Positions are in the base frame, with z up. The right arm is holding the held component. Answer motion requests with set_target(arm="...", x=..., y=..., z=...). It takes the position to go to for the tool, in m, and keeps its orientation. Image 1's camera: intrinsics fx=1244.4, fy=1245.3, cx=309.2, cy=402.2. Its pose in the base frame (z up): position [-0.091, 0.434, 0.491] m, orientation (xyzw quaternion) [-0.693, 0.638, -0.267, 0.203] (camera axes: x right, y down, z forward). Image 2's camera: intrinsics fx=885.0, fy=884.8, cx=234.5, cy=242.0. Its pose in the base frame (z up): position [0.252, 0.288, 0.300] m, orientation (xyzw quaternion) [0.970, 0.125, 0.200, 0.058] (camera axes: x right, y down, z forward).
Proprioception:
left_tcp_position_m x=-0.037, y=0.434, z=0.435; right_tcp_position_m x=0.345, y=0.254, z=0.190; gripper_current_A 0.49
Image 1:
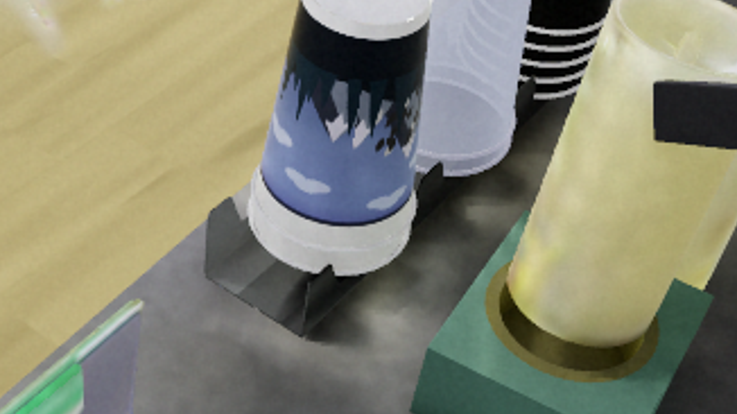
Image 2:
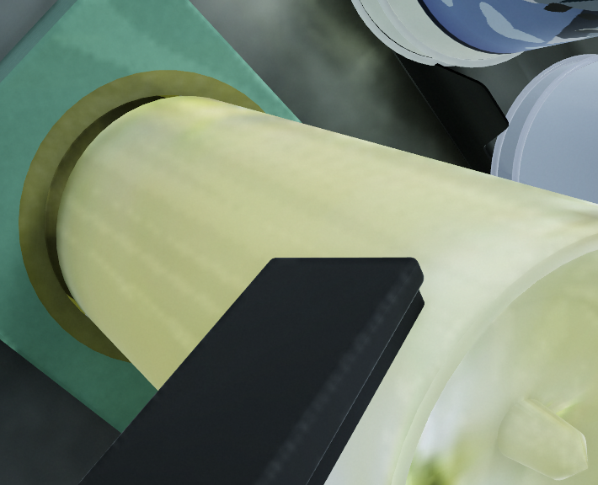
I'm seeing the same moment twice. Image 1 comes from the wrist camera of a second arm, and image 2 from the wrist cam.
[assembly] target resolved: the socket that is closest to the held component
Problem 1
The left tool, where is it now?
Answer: x=-0.037, y=0.434, z=0.435
